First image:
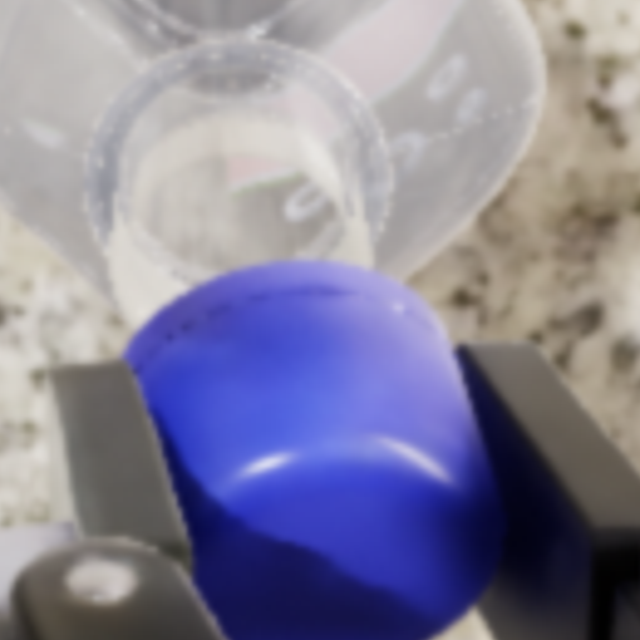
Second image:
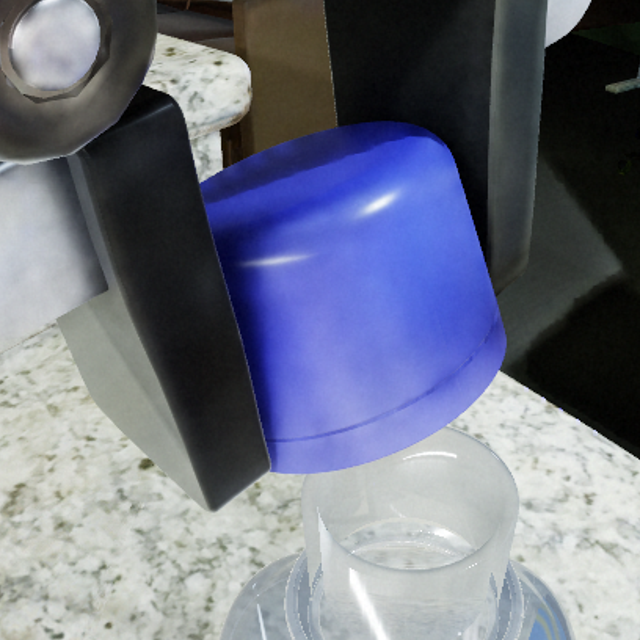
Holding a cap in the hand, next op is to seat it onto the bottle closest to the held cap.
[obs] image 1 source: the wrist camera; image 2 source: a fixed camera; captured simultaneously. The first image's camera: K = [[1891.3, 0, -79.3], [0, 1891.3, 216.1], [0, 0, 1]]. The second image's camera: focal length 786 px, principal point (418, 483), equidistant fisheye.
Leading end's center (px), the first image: (279, 386)
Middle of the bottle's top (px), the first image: (239, 262)
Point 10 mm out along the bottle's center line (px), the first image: (241, 304)
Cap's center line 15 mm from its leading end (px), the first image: (311, 513)
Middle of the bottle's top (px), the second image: (410, 493)
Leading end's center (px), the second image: (358, 374)
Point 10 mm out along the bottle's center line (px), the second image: (414, 430)
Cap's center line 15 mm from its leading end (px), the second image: (307, 243)
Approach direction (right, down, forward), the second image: [-0.05, 0.68, 0.73]
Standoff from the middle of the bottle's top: 17 mm
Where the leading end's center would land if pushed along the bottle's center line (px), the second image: (359, 485)
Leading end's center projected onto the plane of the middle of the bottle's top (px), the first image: (273, 309)
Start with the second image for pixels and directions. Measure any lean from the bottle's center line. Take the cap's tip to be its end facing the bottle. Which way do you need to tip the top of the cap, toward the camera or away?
toward
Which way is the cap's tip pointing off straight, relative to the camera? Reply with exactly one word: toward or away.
toward
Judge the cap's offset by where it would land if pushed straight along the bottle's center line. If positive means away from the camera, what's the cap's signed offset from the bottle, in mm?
+1 mm
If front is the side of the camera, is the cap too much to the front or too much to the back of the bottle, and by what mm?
Too much to the back, 1 mm.
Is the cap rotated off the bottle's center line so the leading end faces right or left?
Right
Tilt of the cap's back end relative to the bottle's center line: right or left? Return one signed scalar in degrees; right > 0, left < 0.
-19
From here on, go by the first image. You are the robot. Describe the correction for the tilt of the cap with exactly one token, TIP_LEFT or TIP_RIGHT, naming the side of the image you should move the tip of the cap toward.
TIP_RIGHT
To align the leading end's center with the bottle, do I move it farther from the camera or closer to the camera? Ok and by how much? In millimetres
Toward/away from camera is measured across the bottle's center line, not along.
5 mm closer
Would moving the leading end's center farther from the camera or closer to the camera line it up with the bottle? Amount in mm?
5 mm closer
